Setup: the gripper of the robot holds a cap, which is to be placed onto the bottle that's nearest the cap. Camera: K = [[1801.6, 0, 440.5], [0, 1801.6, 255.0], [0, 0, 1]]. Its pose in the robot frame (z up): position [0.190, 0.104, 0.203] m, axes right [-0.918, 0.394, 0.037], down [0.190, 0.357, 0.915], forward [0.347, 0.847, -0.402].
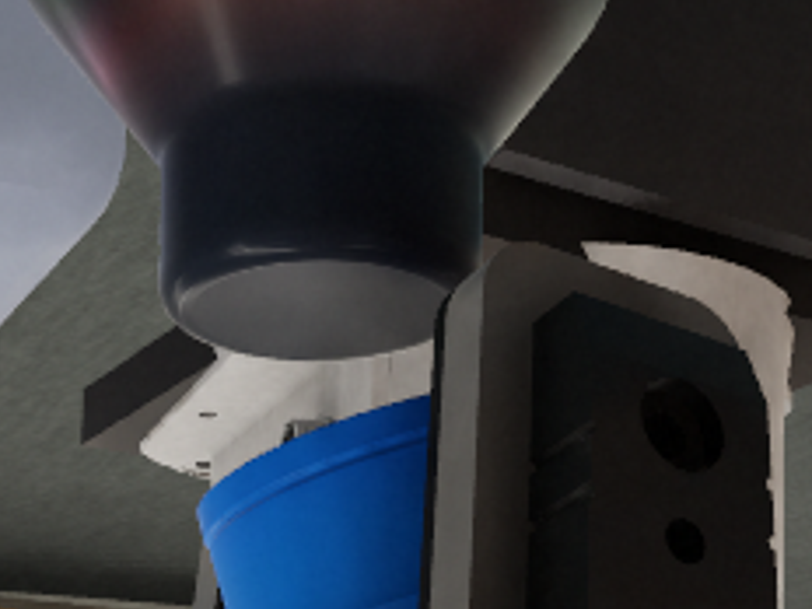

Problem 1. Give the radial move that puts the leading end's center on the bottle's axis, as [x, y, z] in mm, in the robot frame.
[9.8, 3.8, 0.0]
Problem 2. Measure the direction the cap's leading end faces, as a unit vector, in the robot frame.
[0.19, -0.14, -0.97]
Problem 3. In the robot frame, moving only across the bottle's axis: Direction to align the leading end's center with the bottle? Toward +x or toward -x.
+x
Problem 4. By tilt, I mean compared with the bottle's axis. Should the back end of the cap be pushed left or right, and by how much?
Left, 13°
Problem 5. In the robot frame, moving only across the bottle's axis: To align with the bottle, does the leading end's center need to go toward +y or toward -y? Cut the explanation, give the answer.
+y
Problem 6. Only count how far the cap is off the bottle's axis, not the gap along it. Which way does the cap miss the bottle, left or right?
right
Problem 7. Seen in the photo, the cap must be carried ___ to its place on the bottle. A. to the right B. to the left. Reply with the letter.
B
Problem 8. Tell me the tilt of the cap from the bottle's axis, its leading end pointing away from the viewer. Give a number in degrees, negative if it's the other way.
-3
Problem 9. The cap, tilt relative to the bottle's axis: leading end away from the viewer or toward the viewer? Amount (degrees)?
3° toward
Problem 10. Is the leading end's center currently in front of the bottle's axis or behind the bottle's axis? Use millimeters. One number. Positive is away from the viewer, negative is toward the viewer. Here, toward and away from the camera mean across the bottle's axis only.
-8
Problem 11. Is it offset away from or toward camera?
Toward
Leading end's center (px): (413, 456)
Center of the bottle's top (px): (321, 312)
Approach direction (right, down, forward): [-0.04, -0.91, 0.40]
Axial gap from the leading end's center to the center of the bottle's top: 15 mm
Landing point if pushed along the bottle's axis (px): (408, 275)
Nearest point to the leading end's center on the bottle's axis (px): (323, 486)
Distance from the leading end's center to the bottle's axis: 11 mm
